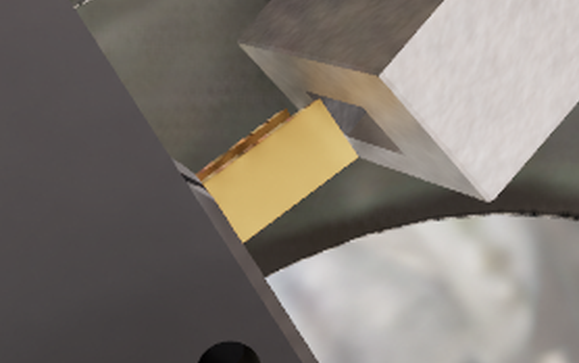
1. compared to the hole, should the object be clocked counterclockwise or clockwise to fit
clockwise
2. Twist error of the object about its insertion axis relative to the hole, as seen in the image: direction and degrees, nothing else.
counterclockwise 18°
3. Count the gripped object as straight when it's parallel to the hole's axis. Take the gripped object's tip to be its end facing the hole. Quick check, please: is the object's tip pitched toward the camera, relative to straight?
No
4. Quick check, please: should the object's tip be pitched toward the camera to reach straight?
Yes
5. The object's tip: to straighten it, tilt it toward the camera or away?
Toward, by 10°.
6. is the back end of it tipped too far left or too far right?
left
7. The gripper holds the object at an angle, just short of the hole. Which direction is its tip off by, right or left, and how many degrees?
Right, 12 degrees
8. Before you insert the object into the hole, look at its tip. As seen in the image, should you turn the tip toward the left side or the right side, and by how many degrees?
The left side, 12 degrees
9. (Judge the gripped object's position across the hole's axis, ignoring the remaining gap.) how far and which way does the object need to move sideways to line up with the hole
3.1 mm right
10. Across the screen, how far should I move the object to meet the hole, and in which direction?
3.1 mm to the right
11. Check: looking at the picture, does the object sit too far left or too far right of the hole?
Too far left
